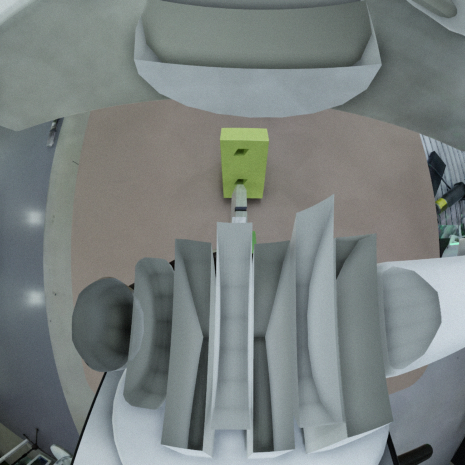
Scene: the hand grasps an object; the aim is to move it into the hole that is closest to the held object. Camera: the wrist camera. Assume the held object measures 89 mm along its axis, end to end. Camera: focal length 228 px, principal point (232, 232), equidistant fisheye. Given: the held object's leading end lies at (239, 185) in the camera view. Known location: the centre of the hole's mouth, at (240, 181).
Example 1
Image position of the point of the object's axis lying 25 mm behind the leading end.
(238, 200)
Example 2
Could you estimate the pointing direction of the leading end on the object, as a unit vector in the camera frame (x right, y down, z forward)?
[0.03, -0.75, 0.66]
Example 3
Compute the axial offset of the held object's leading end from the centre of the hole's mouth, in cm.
1.14 cm
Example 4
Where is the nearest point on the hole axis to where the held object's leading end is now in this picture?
(240, 189)
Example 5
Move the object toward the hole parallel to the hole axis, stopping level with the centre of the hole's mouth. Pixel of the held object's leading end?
(239, 178)
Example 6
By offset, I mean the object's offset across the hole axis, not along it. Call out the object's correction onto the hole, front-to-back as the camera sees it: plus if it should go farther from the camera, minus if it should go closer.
+4.9 mm
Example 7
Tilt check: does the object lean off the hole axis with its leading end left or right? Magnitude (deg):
left, 0.3°
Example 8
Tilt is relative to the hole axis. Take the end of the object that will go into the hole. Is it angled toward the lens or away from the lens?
Away from the lens
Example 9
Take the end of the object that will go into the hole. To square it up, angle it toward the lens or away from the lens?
Toward the lens
